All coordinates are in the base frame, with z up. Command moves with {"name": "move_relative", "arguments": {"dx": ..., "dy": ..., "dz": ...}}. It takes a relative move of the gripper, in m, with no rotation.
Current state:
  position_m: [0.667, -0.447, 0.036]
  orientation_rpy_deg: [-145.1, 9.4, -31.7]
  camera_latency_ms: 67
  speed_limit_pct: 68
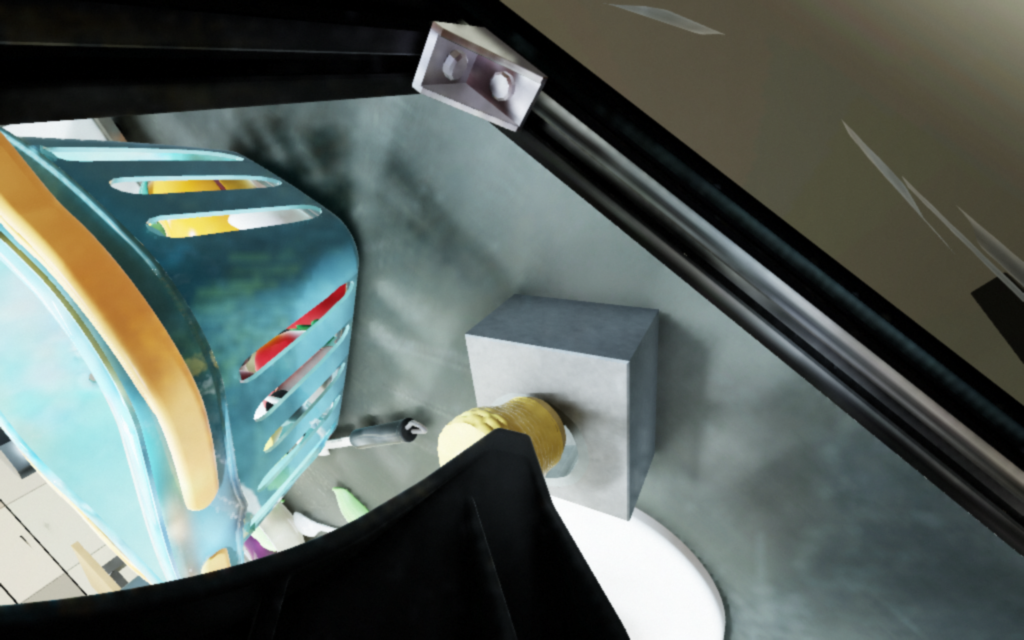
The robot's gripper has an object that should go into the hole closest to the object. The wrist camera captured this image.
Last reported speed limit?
68%

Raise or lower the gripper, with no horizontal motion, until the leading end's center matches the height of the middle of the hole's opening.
{"name": "move_relative", "arguments": {"dx": 0.000, "dy": 0.000, "dz": -0.004}}

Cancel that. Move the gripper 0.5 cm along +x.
{"name": "move_relative", "arguments": {"dx": 0.005, "dy": 0.000, "dz": 0.000}}
